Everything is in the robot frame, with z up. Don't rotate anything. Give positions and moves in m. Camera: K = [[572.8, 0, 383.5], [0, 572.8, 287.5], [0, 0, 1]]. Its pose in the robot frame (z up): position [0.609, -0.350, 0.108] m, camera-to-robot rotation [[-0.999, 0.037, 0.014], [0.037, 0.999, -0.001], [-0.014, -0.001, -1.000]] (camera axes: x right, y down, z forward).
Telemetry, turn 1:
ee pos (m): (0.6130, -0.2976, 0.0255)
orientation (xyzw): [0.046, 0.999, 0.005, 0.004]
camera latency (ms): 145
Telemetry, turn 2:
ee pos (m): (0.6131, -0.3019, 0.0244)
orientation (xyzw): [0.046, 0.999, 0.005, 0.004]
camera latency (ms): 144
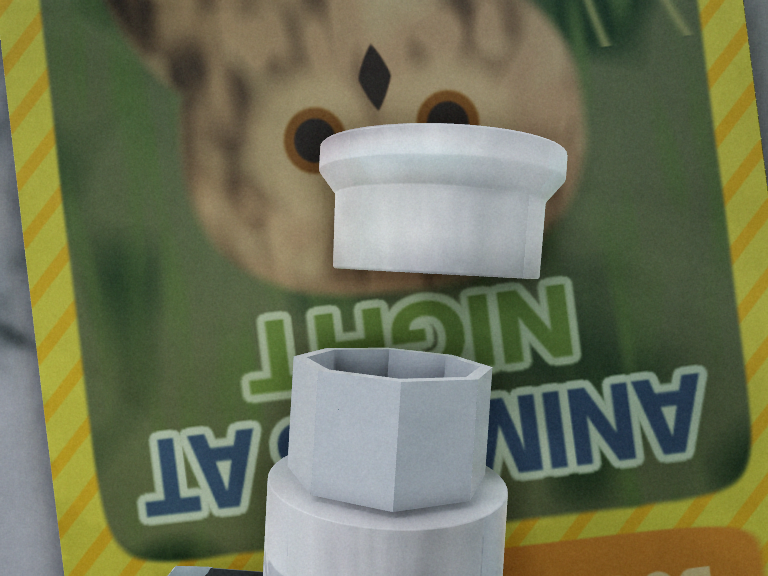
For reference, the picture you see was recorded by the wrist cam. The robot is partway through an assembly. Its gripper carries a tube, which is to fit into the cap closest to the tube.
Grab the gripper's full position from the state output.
(0.6131, -0.3019, 0.0244)
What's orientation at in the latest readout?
[0.046, 0.999, 0.005, 0.004]
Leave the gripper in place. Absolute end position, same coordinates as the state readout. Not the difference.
(0.6131, -0.3019, 0.0244)
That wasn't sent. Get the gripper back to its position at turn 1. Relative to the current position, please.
(-0.0001, 0.0043, 0.0011)
